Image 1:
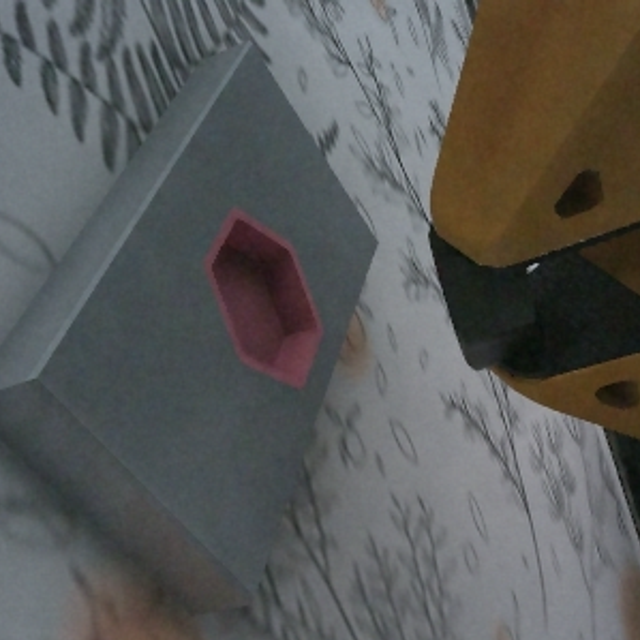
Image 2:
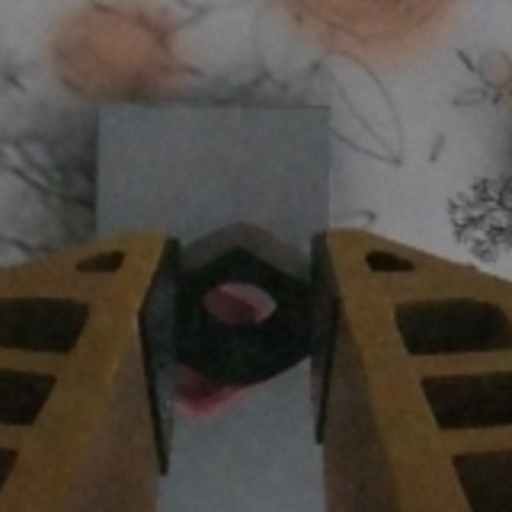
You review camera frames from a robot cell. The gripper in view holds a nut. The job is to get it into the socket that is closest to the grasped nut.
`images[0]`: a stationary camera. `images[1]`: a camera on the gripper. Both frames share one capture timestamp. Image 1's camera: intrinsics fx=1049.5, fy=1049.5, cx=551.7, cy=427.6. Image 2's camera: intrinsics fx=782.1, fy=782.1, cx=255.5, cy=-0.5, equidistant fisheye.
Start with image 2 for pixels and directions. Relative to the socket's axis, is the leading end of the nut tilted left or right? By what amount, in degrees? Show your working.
Leading end at [240, 287]
10 mm back along its center line: [238, 323]
If it were straight, that would be at [256, 299]
The difference has a component of 16.7 px left
At about 8.35 px/mm, that's 16.7 / 8.35 = 2.0 mm
Its tail end leans asin(2.0 / 10) = 12° that way, so its leading end points right
Answer: 12 degrees right
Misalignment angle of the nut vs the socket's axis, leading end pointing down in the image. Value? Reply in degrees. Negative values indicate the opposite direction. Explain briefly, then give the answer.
Leading end at [240, 287]
10 mm back along its center line: [238, 323]
If it were straight, that would be at [256, 299]
The difference has a component of 24.1 px down in the image
At about 8.16 px/mm, that's 24.1 / 8.16 = 3.0 mm
Its tail end leans asin(3.0 / 10) = 17° that way, so its leading end points up in the image
Answer: -17
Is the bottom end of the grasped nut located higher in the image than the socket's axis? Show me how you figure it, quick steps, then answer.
Leading end at [240, 287], socket at [200, 347]
Gap along the axis ≈ 33.4 mm
Pushed straight in, it lands at [204, 260]
Its miss has a component of 86.3 px up in the image
Scale that way ≈ 5.62 px/mm
Offset = 86.3 / 5.62 = 15.4 mm
Answer: Yes
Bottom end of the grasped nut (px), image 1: [447, 299]
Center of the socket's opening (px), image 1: [268, 299]
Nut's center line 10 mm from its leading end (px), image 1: [523, 277]
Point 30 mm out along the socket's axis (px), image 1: [446, 242]
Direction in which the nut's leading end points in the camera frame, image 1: [-0.96, 0.28, -0.02]
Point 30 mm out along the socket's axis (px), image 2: [230, 392]
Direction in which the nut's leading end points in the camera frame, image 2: [0.01, -0.08, 1.00]
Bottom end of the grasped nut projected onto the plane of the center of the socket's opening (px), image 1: [233, 363]
